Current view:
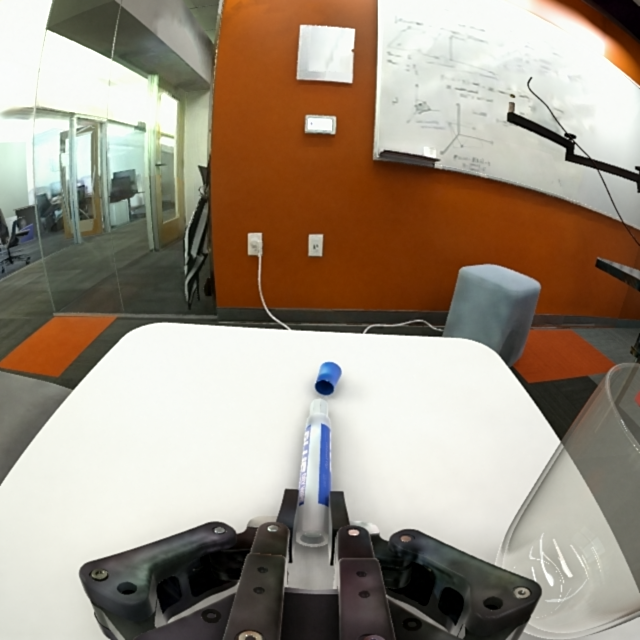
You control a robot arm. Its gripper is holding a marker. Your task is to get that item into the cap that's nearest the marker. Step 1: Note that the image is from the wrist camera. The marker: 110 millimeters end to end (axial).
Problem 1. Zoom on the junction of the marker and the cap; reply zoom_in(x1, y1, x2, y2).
zoom_in(260, 350, 360, 450)
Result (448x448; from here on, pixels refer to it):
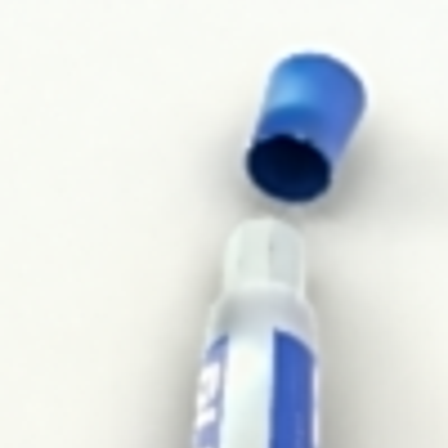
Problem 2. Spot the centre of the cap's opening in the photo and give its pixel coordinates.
[288, 168]
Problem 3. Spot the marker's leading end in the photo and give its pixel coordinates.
[266, 248]
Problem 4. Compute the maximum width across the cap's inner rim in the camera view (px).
83 px
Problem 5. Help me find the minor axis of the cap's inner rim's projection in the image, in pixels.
63 px
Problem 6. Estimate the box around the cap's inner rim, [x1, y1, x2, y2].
[248, 134, 328, 201]
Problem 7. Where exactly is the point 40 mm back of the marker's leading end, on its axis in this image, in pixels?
[257, 413]
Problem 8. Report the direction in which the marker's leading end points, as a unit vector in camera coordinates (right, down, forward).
[0.03, -0.36, 0.93]
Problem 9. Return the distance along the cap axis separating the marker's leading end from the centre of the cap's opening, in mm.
17 mm
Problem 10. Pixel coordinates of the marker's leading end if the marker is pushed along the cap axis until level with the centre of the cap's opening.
[289, 186]
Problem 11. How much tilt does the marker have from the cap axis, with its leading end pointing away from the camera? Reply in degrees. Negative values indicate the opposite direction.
+7
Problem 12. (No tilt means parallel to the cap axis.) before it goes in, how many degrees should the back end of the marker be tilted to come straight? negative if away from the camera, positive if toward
-7°
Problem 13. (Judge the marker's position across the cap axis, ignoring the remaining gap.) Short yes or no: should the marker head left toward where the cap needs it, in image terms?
Yes
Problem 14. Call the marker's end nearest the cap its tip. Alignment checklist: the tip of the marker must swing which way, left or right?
right
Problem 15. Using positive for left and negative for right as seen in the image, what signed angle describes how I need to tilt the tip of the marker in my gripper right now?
-10°
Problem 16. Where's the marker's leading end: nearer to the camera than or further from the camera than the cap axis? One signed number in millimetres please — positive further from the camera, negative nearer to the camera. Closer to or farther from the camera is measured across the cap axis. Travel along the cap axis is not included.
+4
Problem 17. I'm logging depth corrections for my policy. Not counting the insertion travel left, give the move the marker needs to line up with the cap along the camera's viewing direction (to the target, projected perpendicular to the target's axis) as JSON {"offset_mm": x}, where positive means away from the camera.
{"offset_mm": -4}
